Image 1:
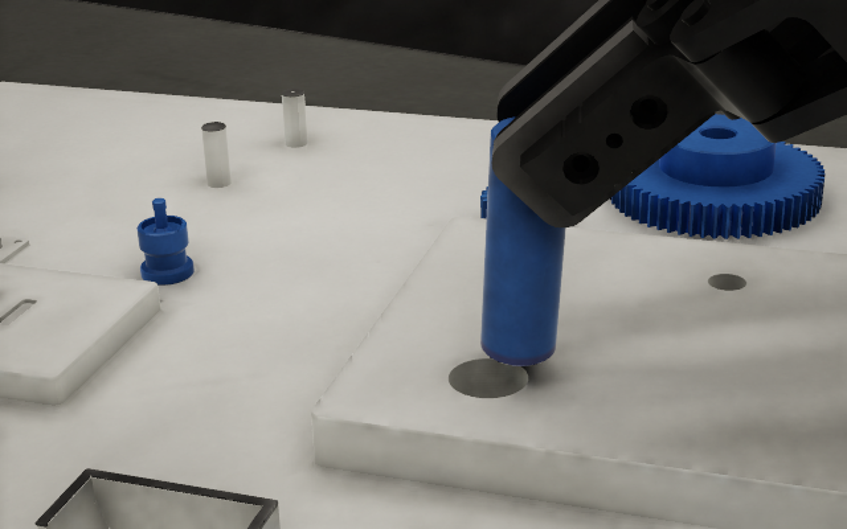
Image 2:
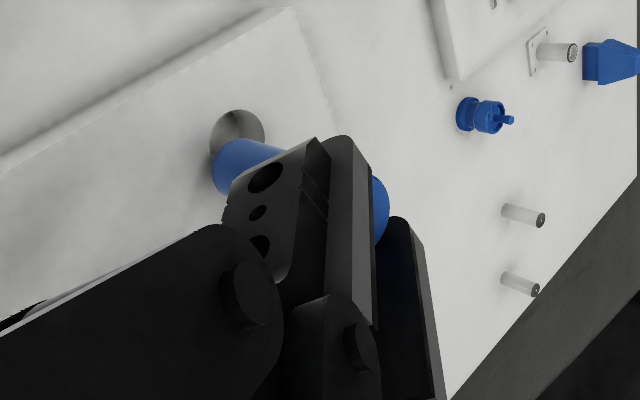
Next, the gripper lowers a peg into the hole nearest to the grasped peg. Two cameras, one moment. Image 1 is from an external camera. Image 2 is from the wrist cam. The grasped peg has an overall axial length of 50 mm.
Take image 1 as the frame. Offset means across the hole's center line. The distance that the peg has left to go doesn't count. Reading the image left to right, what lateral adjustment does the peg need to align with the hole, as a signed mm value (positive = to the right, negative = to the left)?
-6 mm
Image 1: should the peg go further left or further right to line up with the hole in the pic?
further left
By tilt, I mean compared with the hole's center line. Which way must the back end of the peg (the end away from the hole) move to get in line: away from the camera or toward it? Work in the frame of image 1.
Away from the camera
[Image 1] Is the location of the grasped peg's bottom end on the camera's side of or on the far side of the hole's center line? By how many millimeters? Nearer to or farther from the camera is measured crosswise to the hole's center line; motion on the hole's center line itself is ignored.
2 mm to the far side
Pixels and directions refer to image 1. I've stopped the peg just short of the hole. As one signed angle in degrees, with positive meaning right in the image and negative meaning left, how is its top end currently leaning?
3.0°
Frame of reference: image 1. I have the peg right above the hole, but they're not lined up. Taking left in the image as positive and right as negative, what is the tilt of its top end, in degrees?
-3.0°
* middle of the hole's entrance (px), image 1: (488, 377)
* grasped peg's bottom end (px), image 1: (518, 345)
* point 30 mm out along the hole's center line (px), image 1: (487, 250)
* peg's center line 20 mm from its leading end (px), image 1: (523, 265)
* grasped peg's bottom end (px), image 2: (240, 168)
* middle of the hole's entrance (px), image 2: (238, 141)
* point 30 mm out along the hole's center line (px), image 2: (306, 163)
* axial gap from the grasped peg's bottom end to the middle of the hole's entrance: 7 mm
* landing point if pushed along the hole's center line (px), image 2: (227, 164)
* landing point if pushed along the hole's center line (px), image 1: (518, 372)
